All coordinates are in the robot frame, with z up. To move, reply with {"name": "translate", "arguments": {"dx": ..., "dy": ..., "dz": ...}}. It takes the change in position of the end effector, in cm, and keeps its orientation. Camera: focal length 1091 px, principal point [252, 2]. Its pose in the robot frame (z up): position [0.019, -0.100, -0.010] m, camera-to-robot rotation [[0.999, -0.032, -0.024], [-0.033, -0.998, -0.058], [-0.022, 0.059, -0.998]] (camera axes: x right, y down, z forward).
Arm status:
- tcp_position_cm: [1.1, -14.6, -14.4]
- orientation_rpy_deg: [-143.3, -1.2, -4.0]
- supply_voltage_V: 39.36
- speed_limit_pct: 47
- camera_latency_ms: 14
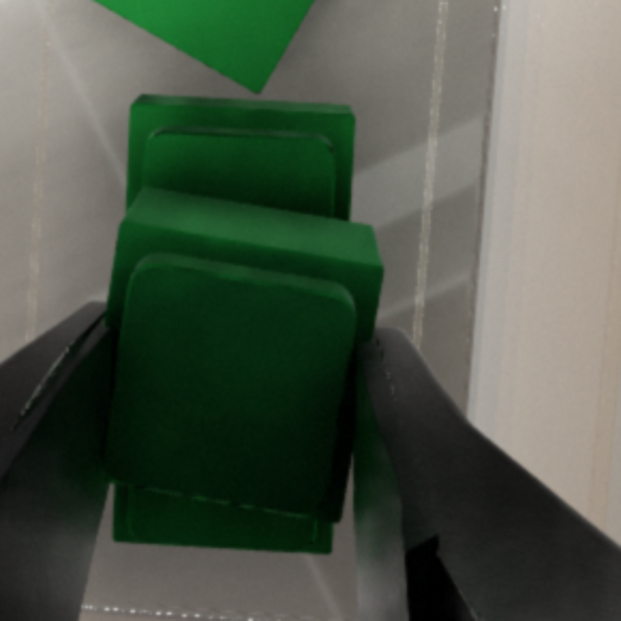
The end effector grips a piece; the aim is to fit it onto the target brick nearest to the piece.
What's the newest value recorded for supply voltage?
39.36 V
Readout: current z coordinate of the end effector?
-14.4 cm
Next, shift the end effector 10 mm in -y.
{"name": "translate", "arguments": {"dx": 0.0, "dy": -1.0, "dz": 0.0}}
